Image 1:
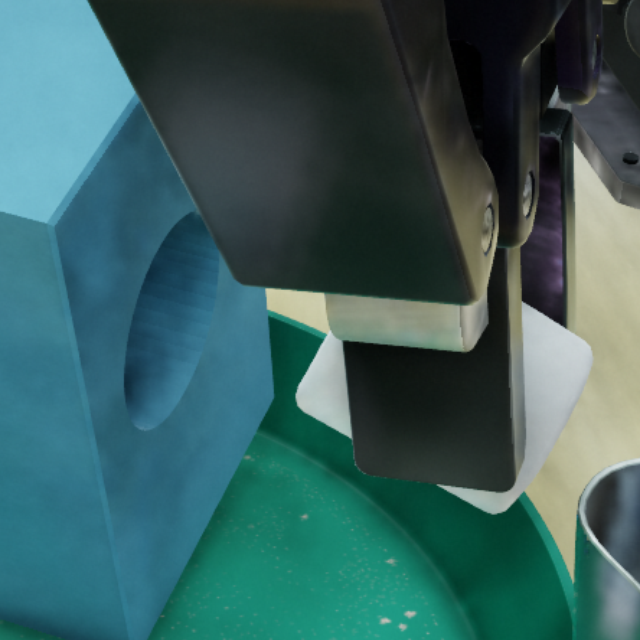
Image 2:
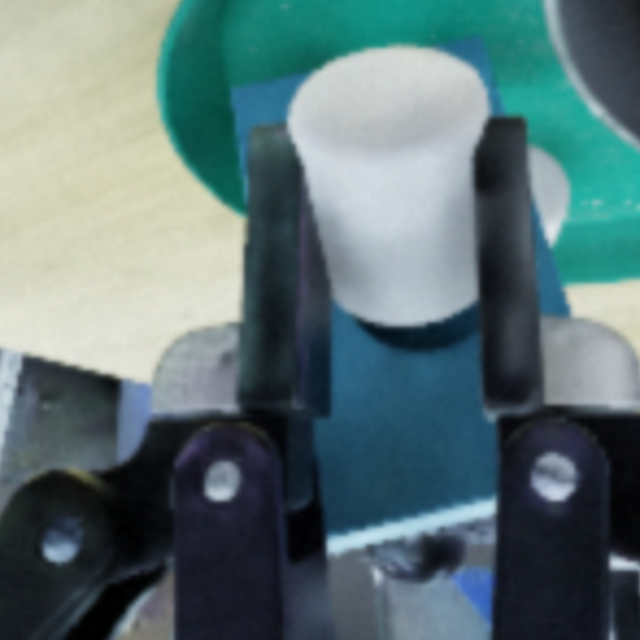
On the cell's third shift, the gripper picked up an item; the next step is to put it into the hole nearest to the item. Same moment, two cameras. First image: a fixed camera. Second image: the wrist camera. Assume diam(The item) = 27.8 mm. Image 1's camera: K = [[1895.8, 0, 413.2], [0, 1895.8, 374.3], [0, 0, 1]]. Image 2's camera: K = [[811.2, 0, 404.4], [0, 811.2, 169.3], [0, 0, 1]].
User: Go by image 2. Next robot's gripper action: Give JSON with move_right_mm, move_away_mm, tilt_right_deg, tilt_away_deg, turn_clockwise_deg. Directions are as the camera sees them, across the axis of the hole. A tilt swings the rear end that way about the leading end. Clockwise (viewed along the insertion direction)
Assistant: {"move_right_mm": 1.8, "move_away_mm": 8.1, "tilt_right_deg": 0, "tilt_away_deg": -22, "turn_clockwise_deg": 0}
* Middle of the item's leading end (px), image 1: (340, 313)
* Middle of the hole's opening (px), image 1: (173, 321)
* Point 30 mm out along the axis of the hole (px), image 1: (375, 375)
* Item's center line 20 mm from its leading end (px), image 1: (468, 387)
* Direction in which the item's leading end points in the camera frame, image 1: [-0.86, -0.50, -0.06]
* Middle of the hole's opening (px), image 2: (421, 269)
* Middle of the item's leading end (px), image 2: (410, 262)
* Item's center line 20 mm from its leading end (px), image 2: (396, 165)
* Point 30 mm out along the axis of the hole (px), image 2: (413, 199)
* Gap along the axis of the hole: 24.2 mm
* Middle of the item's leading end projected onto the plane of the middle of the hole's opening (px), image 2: (417, 311)
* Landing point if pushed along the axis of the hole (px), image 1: (175, 269)
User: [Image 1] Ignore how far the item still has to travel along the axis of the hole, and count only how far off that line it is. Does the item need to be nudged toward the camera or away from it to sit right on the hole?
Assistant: Away from it
